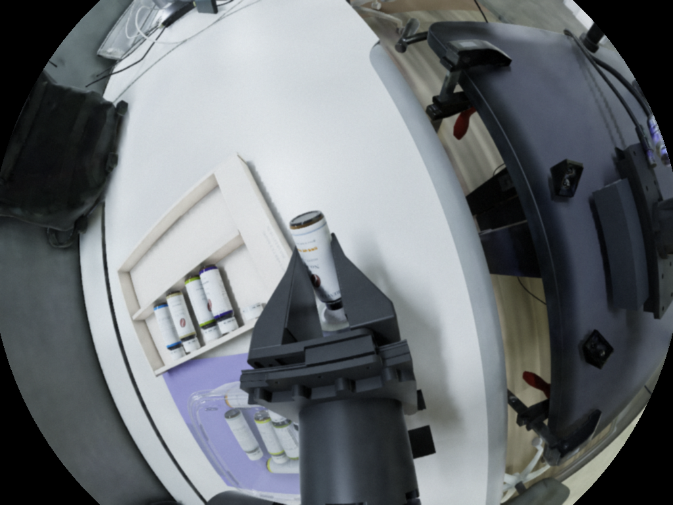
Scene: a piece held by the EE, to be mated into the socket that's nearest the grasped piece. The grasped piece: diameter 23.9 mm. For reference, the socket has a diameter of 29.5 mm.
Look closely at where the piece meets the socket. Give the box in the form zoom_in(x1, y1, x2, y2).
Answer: zoom_in(230, 160, 410, 340)
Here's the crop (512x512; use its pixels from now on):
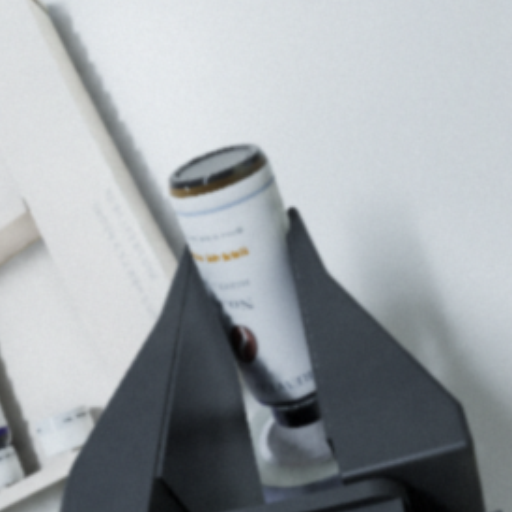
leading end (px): [303, 405]
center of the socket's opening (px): [314, 423]
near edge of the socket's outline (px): [329, 451]
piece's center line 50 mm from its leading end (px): [241, 240]
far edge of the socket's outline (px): [301, 398]
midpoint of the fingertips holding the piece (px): [251, 240]
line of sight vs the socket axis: 55°
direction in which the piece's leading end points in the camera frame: [0.29, 0.86, 0.41]
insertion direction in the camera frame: [0.39, 0.84, 0.38]
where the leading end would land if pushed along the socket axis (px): [318, 432]
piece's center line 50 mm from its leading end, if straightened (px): [219, 246]
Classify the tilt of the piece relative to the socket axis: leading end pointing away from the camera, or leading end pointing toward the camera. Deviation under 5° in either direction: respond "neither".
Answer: neither
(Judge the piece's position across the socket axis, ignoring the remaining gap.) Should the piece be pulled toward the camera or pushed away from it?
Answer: pushed
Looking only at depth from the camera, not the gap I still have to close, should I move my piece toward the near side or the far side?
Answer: Toward the far side.
